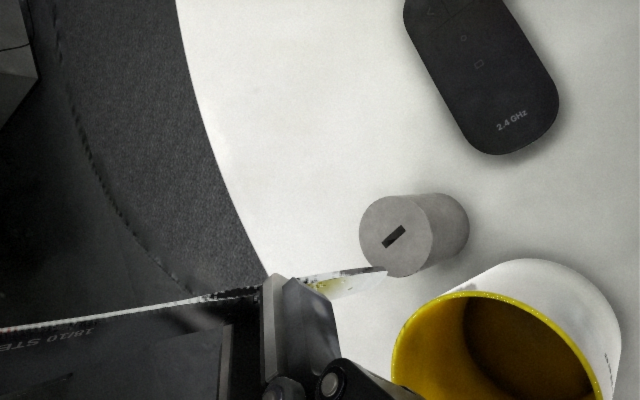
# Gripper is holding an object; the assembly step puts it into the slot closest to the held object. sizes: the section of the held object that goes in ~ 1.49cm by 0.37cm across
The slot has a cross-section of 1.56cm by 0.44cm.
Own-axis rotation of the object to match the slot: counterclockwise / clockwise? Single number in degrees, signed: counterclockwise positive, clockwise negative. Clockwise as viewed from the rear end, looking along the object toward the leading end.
-11
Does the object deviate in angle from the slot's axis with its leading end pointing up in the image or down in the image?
down
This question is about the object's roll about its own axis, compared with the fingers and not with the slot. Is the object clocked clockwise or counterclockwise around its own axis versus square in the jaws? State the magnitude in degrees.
10° counterclockwise
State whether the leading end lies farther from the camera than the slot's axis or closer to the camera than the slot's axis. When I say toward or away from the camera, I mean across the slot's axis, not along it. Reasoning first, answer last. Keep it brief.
Leading end at [381, 276], slot at [393, 236]
Gap along the axis ≈ 14.2 mm
Pushed straight in, it lands at [394, 271]
Its miss has a component of 10.2 px farther from the camera
Scale that way ≈ 1.68 px/mm
Offset = 10.2 / 1.68 = 6.1 mm
=> farther
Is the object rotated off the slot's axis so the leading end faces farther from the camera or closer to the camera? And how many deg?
6° farther
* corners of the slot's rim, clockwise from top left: [381, 242], [401, 224], [406, 231], [385, 248]
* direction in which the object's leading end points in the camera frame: [0.52, 0.06, 0.85]
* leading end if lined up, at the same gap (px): [380, 239]
